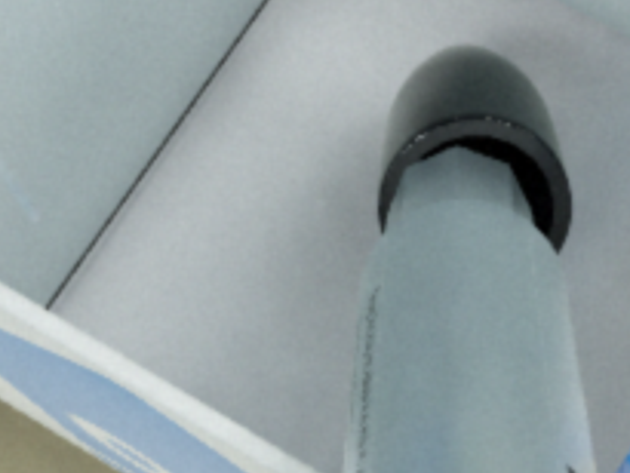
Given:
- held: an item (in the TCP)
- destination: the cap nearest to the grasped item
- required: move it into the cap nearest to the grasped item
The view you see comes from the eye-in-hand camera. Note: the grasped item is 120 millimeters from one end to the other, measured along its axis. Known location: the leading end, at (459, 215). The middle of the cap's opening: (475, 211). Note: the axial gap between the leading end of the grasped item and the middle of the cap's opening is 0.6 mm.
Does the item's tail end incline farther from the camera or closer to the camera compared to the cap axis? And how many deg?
1 degree farther

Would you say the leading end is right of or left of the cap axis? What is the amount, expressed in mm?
1.9 mm left

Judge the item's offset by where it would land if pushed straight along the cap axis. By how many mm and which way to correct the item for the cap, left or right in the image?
1.9 mm right
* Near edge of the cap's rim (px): (470, 134)
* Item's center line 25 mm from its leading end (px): (461, 296)
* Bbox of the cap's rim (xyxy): [397, 135, 553, 283]
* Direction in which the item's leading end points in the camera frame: [0.00, -0.38, 0.92]
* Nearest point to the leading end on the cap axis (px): (475, 212)
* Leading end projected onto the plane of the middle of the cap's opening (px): (459, 213)
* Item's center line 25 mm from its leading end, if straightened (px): (463, 292)
